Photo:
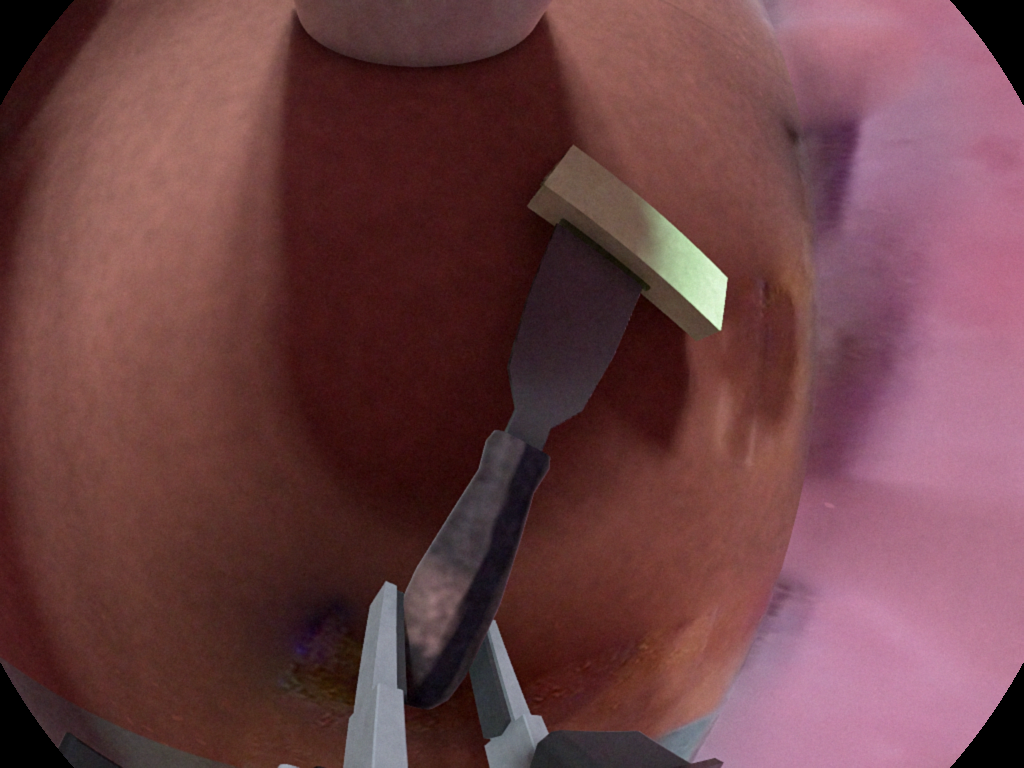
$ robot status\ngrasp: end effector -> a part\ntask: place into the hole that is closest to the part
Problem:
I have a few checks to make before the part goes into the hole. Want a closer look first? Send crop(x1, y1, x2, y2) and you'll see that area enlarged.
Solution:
crop(220, 140, 810, 730)
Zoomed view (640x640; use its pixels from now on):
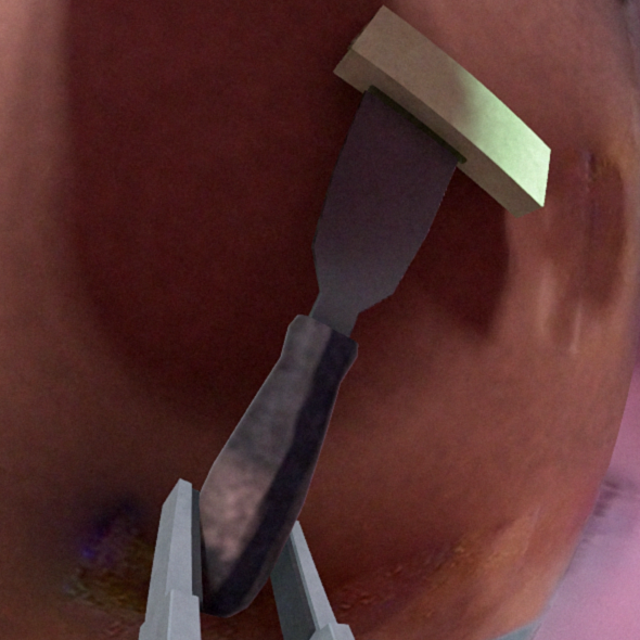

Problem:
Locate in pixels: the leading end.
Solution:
[413, 125]

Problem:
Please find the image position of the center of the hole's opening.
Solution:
[419, 125]

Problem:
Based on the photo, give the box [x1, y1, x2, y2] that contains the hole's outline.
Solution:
[366, 83, 468, 165]

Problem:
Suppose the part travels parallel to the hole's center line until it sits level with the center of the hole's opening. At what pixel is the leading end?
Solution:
[417, 118]

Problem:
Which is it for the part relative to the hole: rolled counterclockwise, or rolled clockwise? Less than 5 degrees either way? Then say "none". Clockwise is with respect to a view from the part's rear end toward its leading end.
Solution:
none

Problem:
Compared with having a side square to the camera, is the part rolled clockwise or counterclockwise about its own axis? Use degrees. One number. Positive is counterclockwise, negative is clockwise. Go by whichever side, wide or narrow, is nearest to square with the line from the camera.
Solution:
-22

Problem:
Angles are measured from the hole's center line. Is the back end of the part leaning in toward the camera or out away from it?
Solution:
away

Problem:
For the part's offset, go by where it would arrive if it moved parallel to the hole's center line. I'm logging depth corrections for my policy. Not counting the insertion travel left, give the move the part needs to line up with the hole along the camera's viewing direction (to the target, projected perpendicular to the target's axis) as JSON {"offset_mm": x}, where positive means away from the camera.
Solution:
{"offset_mm": 2.9}

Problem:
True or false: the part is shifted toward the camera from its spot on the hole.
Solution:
True

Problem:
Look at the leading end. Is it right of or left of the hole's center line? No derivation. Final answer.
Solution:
Left
